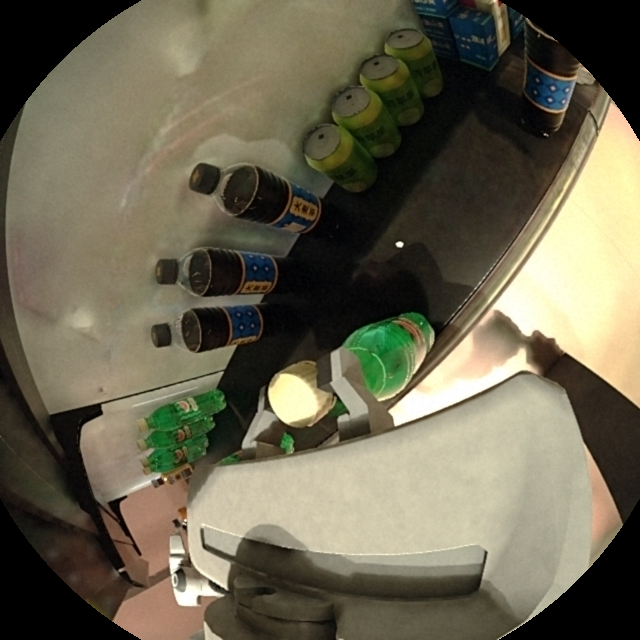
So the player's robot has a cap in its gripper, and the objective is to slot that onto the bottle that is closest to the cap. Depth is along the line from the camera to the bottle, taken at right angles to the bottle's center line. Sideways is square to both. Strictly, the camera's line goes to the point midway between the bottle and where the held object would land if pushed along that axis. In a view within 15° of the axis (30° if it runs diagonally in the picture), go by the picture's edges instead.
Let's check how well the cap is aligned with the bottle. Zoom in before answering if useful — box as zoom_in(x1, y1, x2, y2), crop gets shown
zoom_in(270, 320, 390, 440)
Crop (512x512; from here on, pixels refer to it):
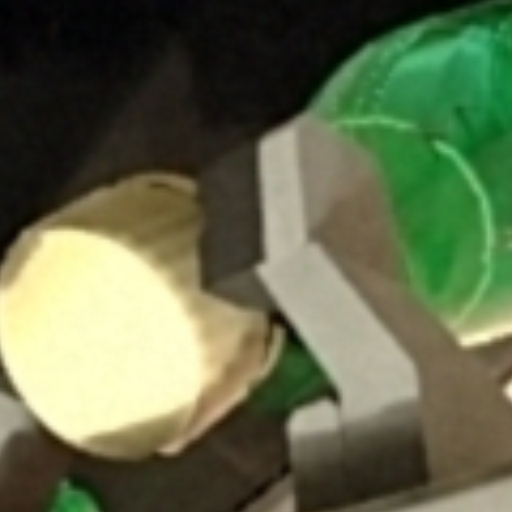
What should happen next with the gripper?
Swing the cap's tail end 3.2° toward the top of the picture, pivoting on its leading end. Move the cap 8.3 mm toward the bottom of the picture. Then slide it straight on.
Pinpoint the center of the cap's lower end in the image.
[175, 290]
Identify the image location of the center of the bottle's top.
[244, 324]
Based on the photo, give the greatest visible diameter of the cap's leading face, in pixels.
243 px
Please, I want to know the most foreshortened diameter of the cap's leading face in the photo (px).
188 px
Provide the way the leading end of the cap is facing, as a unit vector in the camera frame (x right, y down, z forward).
[0.50, -0.13, 0.86]
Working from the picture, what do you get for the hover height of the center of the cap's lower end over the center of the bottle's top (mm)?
8.7 mm
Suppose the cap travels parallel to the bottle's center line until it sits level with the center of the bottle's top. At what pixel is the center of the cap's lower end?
[213, 270]
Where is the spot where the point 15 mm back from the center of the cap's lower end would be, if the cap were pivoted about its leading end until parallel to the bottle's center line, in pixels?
[100, 331]
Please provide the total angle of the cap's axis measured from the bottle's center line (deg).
3.4°
